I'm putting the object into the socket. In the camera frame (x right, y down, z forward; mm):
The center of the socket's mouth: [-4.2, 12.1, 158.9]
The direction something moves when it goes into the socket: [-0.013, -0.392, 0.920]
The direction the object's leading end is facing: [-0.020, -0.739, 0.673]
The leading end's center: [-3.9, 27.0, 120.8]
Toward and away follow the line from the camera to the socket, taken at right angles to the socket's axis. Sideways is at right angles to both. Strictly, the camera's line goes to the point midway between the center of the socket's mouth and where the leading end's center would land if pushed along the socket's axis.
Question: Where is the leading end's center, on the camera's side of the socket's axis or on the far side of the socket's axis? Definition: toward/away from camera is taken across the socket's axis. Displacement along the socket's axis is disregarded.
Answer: Camera's side
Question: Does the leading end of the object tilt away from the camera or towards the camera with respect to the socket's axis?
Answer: Towards
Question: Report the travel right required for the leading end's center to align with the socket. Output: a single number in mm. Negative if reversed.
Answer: 0
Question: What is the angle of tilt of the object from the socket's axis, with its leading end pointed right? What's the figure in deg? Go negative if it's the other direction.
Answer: -1
